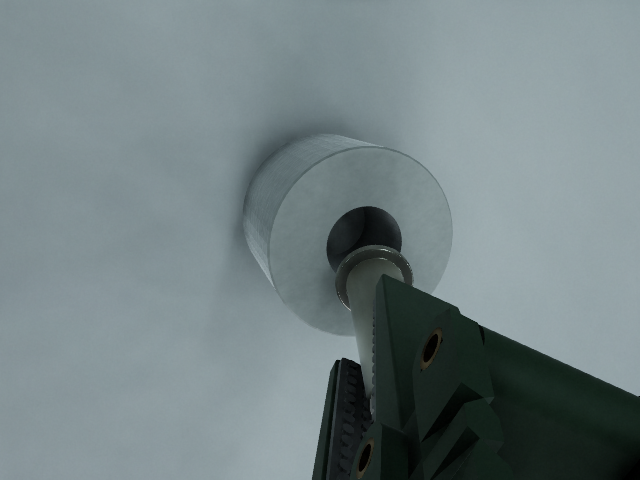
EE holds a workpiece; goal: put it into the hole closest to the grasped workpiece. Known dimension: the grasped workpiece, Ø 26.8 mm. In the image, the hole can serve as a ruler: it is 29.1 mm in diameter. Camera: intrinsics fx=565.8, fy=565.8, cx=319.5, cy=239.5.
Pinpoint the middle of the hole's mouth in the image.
(364, 245)

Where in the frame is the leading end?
(373, 279)

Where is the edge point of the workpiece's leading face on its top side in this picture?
(375, 244)

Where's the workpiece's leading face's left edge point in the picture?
(334, 279)

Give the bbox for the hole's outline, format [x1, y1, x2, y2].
[326, 206, 401, 283]

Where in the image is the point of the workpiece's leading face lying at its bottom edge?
(371, 313)

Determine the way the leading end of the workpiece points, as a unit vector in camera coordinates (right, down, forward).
[-0.04, -0.39, 0.92]

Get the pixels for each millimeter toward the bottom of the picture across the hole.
2.7

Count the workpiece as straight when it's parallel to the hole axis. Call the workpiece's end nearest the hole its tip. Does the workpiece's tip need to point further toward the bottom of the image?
Yes

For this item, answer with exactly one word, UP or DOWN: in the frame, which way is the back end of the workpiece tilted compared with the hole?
DOWN

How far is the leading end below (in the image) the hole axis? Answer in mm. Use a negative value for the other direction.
9

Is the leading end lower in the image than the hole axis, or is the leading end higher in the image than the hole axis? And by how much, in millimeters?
lower, 9 mm
